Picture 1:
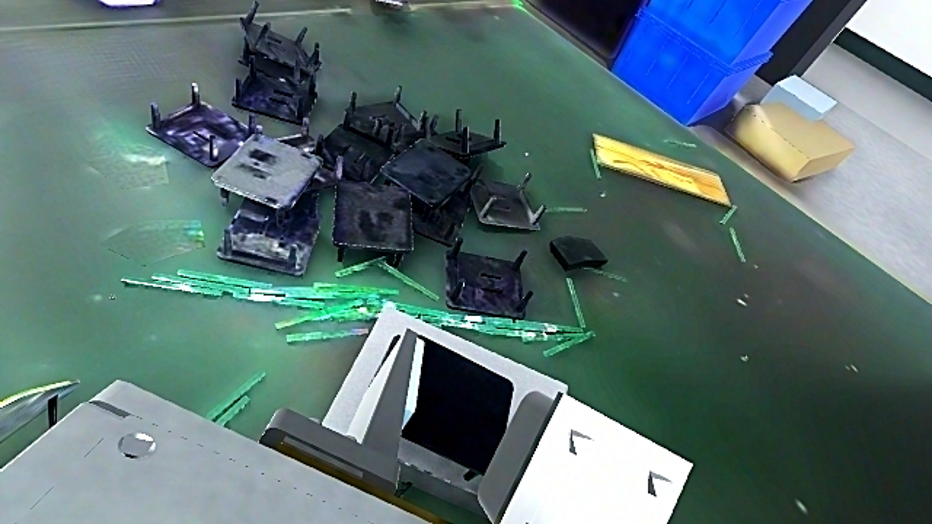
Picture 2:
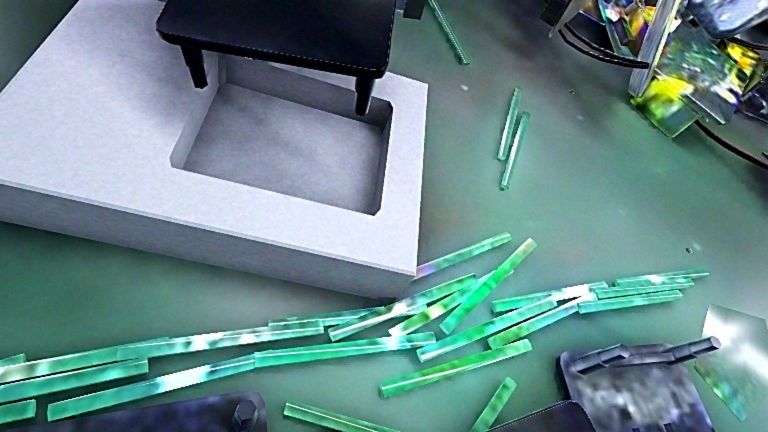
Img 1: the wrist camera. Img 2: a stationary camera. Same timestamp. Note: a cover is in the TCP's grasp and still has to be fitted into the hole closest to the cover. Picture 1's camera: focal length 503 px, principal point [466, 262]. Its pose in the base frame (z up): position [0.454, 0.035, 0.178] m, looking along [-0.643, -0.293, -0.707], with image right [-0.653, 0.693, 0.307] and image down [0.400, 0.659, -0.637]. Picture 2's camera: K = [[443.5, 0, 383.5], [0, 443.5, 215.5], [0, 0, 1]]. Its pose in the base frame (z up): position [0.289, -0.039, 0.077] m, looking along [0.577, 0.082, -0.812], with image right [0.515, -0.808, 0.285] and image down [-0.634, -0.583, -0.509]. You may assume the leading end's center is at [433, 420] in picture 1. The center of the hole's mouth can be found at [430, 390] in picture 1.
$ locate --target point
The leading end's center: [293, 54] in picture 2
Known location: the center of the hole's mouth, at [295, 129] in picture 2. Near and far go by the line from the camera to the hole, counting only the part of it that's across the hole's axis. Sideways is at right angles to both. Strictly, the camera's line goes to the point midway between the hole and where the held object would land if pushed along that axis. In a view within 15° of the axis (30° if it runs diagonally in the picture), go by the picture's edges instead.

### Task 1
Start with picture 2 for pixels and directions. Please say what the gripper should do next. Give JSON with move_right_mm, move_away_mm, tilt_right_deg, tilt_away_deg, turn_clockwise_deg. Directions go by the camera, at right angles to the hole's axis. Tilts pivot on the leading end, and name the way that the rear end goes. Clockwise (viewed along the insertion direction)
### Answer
{"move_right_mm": 3.2, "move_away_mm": -16.1, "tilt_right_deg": 8, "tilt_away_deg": 3, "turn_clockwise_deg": 1}
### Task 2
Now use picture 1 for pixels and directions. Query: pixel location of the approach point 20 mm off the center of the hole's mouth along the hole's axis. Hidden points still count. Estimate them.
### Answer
[443, 367]
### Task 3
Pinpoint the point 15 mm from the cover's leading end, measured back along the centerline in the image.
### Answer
[450, 403]
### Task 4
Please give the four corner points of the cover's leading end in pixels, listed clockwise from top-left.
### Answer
[400, 364], [487, 408], [470, 482], [371, 435]
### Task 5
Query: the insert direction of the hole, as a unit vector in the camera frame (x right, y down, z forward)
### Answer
[-0.31, 0.64, 0.71]
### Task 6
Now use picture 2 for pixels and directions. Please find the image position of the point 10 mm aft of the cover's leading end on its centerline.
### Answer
[292, 18]
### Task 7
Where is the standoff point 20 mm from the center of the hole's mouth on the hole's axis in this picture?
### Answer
[307, 63]
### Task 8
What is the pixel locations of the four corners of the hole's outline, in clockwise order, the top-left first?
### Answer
[220, 50], [394, 101], [380, 218], [164, 165]
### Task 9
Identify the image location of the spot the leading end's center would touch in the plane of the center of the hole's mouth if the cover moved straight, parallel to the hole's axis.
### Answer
[290, 80]
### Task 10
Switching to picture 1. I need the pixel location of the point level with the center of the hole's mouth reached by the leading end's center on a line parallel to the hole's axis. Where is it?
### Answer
[428, 429]
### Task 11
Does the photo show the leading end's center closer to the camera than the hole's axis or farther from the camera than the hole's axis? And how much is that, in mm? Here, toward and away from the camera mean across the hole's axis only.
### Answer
closer, 15 mm
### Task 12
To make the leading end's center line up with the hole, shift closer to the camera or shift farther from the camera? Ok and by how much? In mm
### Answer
farther, 15 mm
